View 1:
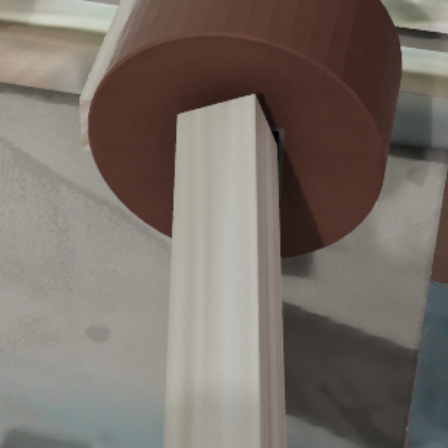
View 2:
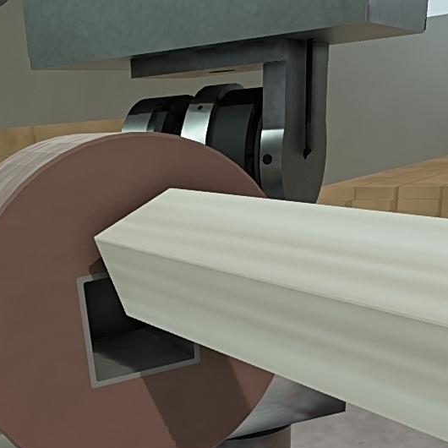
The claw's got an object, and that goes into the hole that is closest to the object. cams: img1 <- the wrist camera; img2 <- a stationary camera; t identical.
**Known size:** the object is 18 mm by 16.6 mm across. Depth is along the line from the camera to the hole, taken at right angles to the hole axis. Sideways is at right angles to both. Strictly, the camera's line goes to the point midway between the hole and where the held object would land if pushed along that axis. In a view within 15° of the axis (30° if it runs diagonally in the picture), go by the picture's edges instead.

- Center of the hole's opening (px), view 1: (232, 158)
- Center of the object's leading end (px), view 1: (227, 129)
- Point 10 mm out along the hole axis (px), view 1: (223, 188)
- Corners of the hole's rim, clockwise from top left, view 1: (185, 120), (279, 131), (276, 196), (188, 184)
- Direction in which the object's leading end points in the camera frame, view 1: [0.04, -0.82, 0.57]
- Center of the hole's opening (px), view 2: (141, 322)
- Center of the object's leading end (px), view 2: (147, 252)
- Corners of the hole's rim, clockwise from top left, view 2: (82, 282), (187, 261), (194, 358), (96, 382)
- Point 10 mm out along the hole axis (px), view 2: (161, 334)
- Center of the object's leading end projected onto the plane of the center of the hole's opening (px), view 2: (135, 247)
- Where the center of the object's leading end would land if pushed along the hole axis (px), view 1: (233, 110)
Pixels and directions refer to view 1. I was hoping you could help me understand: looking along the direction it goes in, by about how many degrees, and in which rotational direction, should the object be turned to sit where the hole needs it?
18° clockwise
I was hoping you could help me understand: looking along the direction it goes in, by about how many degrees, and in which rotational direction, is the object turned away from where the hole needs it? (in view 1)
18° counterclockwise
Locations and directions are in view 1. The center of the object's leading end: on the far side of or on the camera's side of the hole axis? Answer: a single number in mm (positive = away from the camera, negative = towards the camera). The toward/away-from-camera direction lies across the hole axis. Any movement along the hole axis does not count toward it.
-15
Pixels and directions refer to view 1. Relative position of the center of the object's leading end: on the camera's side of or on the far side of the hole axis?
Camera's side
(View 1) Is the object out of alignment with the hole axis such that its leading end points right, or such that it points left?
Left
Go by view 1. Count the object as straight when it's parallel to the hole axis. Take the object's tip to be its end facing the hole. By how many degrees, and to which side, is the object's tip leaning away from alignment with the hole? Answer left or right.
12 degrees, left
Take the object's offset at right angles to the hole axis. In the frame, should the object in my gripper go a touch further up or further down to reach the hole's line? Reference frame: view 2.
down
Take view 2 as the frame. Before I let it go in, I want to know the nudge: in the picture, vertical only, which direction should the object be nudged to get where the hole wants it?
Down
